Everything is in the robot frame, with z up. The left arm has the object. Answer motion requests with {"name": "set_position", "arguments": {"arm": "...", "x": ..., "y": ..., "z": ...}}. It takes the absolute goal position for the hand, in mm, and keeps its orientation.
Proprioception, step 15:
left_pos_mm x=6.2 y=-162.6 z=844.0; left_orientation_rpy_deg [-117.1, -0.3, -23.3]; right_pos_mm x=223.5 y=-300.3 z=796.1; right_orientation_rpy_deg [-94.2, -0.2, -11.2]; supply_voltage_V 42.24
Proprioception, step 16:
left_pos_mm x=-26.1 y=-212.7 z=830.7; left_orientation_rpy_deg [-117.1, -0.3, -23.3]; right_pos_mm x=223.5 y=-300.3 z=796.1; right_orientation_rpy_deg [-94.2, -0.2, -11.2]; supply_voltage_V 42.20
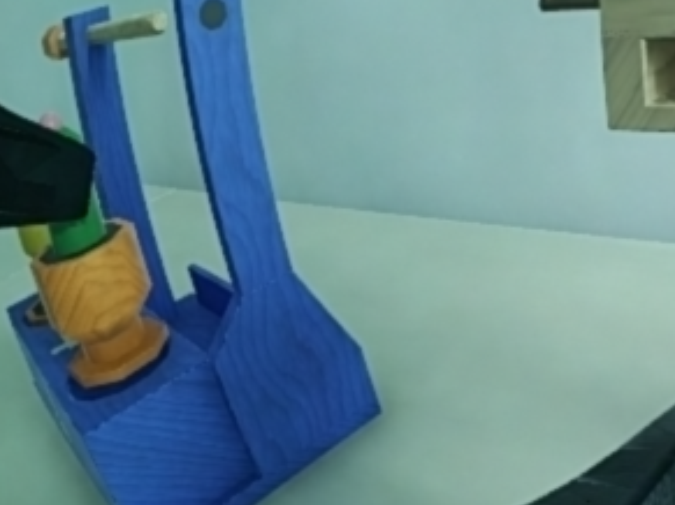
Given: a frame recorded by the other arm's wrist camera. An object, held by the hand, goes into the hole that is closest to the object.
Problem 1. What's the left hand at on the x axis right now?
-26.1

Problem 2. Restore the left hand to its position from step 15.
{"name": "set_position", "arguments": {"arm": "left", "x": 6.2, "y": -162.6, "z": 844.0}}
